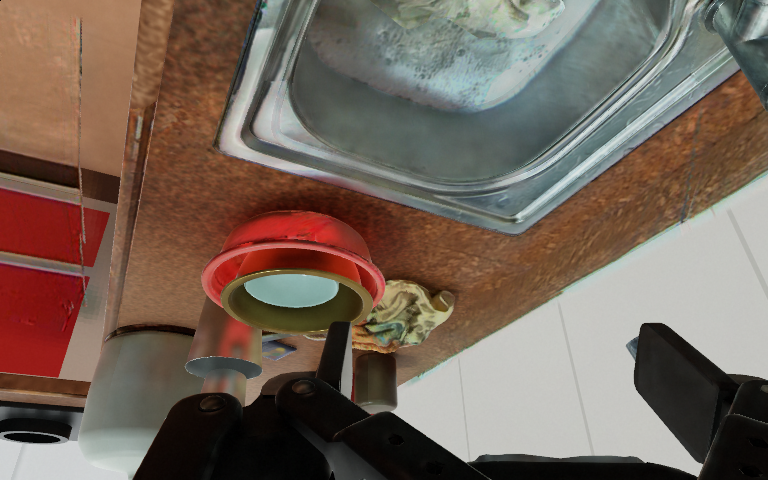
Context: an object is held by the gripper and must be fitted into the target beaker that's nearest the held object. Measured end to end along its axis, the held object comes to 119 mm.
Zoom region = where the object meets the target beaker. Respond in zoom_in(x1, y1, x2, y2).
zoom_in(140, 290, 310, 460)
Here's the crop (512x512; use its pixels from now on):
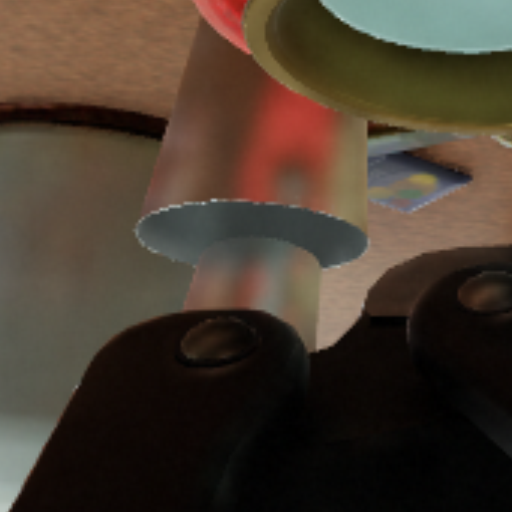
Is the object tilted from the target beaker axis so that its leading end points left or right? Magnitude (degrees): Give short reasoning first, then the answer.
Leading end at (262, 259)
20 mm back along its center line: (254, 298)
If it were straight, that would be at (256, 300)
The difference has a component of 2.2 px left
At about 2.14 px/mm, that's 2.2 / 2.14 = 1.0 mm
Its tail end leans asin(1.0 / 20) = 3° that way, so its leading end points right
=> Right, 3°
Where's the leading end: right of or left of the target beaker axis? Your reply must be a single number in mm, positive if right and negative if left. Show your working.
Leading end at (262, 259), target beaker at (253, 239)
Gap along the axis ≈ 10.3 mm
Pushed straight in, it lands at (264, 239)
Its miss has a component of 11.0 px right
Scale that way ≈ 2.09 px/mm
Offset = 11.0 / 2.09 = 5.3 mm
=> 5.3
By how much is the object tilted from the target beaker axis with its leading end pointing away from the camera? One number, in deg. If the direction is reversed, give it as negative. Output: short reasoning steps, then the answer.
If it were straight, the object would be seen about 73° from end-on
It's seen about 66° from end-on
Its tail end leans 73 - 66 = 7° toward the camera, so its leading end points away from the camera
=> 7
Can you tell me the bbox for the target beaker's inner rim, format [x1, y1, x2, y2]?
[137, 201, 366, 272]
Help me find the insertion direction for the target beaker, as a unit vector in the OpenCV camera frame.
[-0.03, -0.85, 0.53]
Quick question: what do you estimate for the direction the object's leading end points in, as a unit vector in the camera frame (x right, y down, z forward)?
[-0.01, -0.77, 0.64]
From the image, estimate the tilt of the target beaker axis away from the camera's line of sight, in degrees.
72°
